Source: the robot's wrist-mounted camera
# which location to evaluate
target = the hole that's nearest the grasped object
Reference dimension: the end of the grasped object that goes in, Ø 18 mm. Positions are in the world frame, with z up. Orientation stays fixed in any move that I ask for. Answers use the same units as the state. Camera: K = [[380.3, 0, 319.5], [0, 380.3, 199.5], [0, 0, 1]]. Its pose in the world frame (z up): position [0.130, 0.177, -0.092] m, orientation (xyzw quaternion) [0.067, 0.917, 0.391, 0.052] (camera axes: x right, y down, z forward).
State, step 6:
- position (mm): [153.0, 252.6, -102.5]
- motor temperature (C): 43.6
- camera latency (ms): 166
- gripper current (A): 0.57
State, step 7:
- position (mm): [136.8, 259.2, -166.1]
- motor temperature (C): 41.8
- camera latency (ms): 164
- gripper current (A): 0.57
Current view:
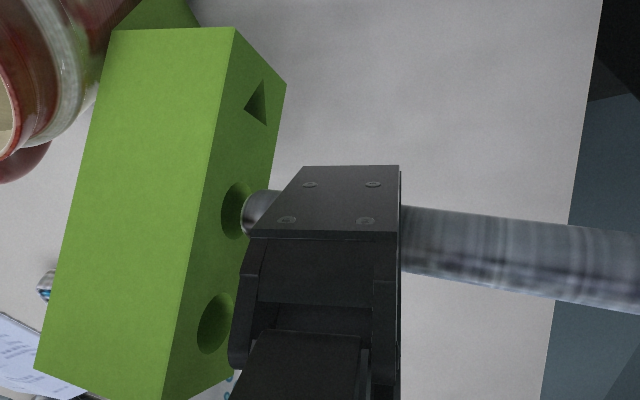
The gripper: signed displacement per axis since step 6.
[-16.2, 6.6, -63.6]
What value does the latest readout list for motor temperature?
41.8 C
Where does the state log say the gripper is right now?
[136.8, 259.2, -166.1]
